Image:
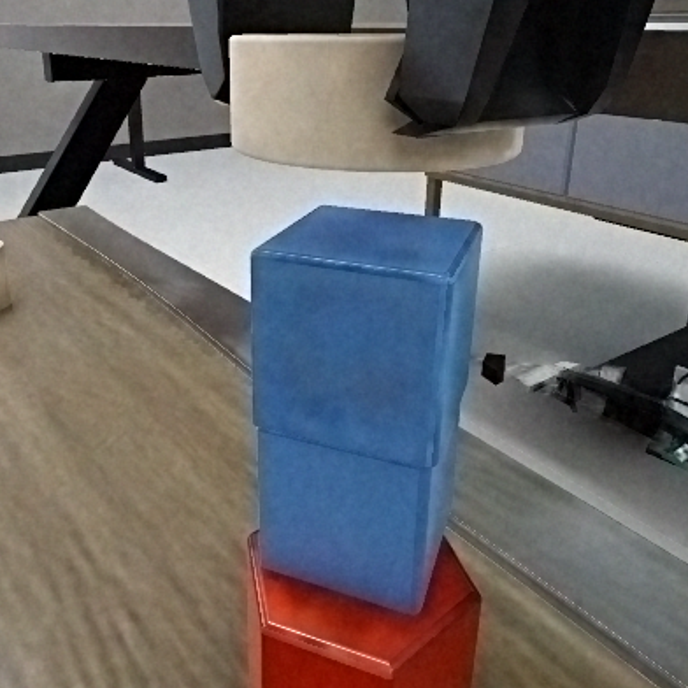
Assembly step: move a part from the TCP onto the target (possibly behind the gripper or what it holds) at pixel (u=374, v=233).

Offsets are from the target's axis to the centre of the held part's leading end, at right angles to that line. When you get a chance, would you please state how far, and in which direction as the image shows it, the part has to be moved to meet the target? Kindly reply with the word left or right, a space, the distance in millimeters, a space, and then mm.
right 0.9 mm
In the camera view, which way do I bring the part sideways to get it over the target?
To the right
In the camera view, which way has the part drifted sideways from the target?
To the left
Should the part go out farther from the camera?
Yes
